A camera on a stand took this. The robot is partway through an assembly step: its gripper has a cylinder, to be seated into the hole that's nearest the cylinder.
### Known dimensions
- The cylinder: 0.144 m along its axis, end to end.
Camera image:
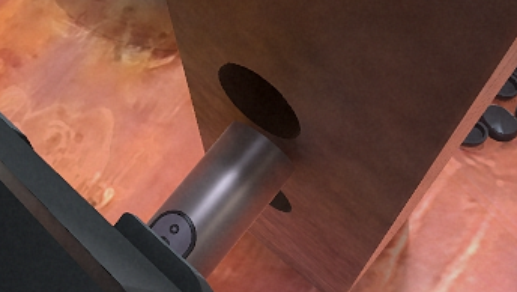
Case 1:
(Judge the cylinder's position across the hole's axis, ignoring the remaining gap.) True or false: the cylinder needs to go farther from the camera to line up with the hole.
False
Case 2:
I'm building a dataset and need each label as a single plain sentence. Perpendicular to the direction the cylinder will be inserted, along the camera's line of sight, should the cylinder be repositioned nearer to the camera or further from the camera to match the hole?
It should be repositioned nearer to the camera.
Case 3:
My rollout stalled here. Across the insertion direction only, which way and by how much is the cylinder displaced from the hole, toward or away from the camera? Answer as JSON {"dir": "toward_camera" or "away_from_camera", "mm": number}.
{"dir": "away_from_camera", "mm": 13}
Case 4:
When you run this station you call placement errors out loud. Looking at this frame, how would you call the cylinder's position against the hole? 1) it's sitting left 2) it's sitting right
2
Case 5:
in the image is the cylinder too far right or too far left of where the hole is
too far right
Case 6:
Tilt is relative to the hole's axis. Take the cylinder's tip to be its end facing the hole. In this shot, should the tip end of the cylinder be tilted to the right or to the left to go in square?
It should be tilted to the right.
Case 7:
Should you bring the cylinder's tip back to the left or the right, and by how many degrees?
The right, 2°
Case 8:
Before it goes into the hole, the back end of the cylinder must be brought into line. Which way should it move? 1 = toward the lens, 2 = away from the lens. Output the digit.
1
